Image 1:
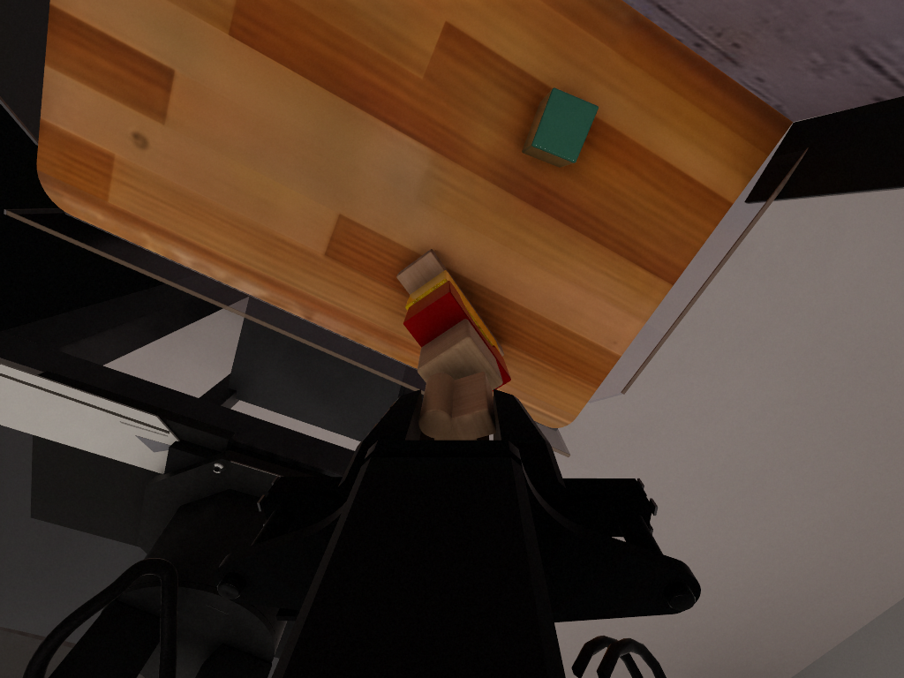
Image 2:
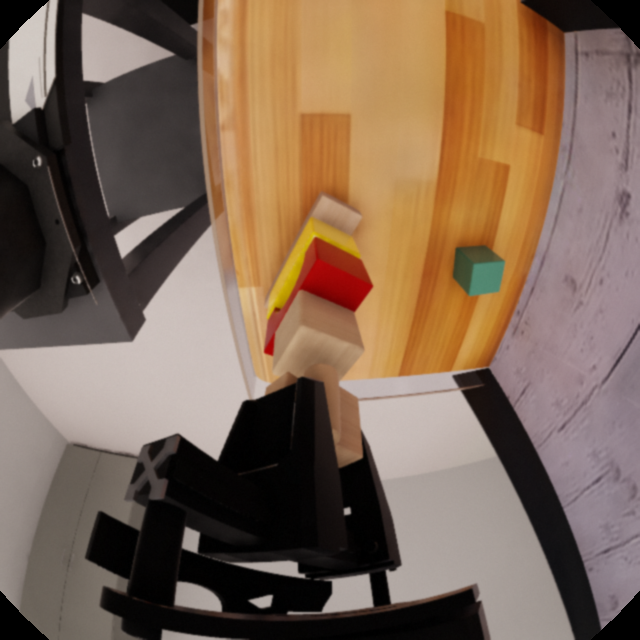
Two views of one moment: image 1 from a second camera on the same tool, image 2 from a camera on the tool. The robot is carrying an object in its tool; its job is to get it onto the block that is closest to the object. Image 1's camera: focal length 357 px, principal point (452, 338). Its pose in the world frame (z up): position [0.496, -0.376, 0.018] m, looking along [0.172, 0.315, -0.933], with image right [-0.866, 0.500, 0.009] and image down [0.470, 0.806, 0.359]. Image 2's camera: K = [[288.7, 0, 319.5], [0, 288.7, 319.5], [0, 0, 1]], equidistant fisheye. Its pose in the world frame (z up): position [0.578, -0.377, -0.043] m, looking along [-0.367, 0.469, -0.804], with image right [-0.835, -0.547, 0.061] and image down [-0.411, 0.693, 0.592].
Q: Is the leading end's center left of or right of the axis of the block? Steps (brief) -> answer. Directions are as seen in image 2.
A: Leading end at (312, 392), block at (317, 364)
Gap along the axis ≈ 14.7 mm
Pushed straight on, it lands at (311, 364)
Its miss has a component of 6.5 px left
Scale that way ≈ 2.46 px/mm
Offset = 6.5 / 2.46 = 2.6 mm
=> left

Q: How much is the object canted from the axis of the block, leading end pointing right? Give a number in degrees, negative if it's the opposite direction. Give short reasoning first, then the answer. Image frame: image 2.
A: Leading end at (312, 392)
10 mm back along its center line: (311, 414)
If it were straight, that would be at (313, 414)
The difference has a component of 2.3 px left
At about 2.88 px/mm, that's 2.3 / 2.88 = 0.8 mm
Its rear end leans asin(0.8 / 10) = 5° that way, so its leading end points right
=> 5
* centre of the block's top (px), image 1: (460, 378)
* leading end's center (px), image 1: (458, 399)
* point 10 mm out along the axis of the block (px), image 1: (461, 389)
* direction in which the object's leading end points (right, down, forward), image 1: [0.04, -0.42, 0.91]
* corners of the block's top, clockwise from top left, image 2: (300, 326), (366, 351), (330, 393), (270, 375)
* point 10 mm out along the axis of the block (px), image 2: (318, 382)
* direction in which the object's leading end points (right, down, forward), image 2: [0.02, -0.58, 0.81]
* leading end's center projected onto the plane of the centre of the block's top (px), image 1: (457, 382)
